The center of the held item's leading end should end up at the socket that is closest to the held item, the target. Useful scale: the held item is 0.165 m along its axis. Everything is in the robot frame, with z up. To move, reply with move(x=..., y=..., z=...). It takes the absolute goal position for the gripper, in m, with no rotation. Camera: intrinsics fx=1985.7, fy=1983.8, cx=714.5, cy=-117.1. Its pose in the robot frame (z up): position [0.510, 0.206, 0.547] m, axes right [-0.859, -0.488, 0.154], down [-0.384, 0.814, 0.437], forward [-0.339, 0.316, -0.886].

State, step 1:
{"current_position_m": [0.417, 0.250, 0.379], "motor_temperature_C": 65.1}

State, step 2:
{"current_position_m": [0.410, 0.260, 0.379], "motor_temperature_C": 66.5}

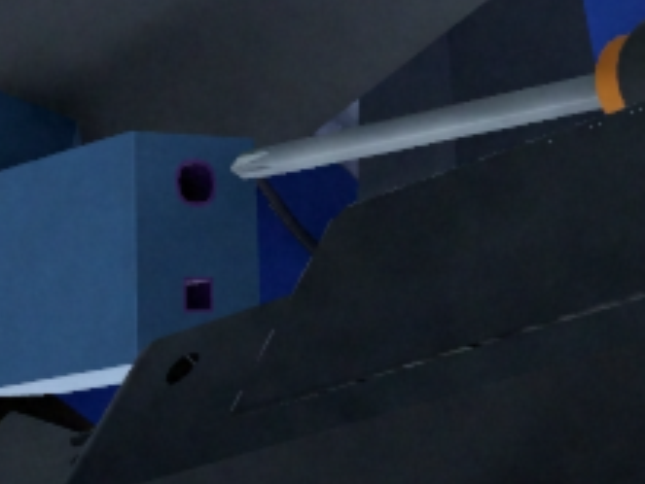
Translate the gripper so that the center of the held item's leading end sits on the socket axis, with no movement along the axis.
move(x=0.409, y=0.260, z=0.379)

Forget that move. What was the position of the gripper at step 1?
[0.417, 0.250, 0.379]

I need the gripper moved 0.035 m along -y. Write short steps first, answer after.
Now at [0.410, 0.260, 0.379]
Move by [0.000, -0.035, 0.000]
x: 0.410 + 0.000 = 0.410
y: 0.260 - 0.035 = 0.225
z: 0.379 + 0.000 = 0.379
Answer: move(x=0.410, y=0.225, z=0.379)
